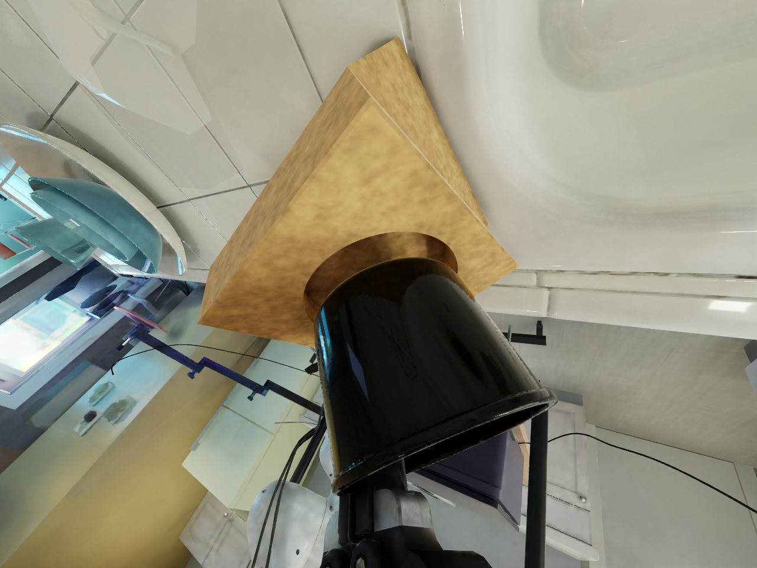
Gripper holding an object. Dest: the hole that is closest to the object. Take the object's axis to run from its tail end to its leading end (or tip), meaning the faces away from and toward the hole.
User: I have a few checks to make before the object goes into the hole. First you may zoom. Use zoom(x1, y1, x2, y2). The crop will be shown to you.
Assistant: zoom(220, 200, 580, 560)
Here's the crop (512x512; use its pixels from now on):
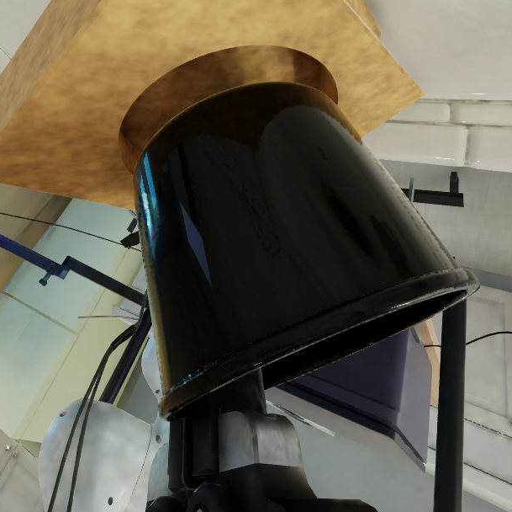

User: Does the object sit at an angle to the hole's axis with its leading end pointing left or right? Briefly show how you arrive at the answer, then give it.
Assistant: Leading end at (237, 154)
50 mm back along its center line: (303, 309)
If it were straight, that would be at (290, 313)
The difference has a component of 13.6 px right
At about 3.98 px/mm, that's 13.6 / 3.98 = 3.4 mm
Its tail end leans asin(3.4 / 50) = 4° that way, so its leading end points left
=> Left

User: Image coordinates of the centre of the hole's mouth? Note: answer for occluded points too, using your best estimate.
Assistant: (232, 135)

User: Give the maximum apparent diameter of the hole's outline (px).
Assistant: 227

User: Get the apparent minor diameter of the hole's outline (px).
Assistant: 138

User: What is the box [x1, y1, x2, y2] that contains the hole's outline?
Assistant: [118, 45, 338, 194]

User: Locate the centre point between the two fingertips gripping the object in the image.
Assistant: (216, 322)

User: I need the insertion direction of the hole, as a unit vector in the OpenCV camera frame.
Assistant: [-0.24, -0.74, 0.63]

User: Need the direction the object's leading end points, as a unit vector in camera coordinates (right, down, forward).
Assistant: [-0.31, -0.72, 0.62]

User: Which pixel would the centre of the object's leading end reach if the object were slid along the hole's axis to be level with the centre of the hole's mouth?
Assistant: (231, 135)
